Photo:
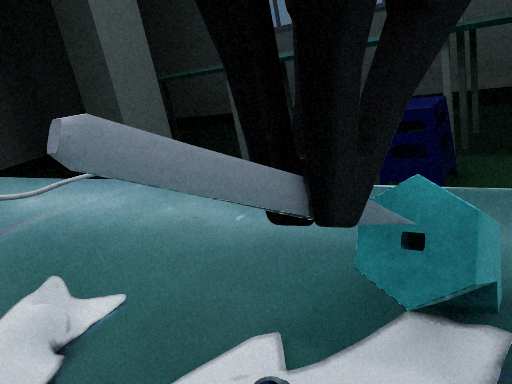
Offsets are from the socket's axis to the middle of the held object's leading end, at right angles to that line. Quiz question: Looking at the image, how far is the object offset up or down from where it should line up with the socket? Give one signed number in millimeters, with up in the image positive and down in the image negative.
+5.1 mm

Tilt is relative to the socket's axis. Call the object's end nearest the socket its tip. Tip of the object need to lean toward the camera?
No

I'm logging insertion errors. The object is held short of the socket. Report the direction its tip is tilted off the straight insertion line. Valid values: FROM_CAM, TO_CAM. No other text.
TO_CAM

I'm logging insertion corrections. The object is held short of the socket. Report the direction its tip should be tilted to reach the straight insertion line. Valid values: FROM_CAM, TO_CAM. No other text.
FROM_CAM
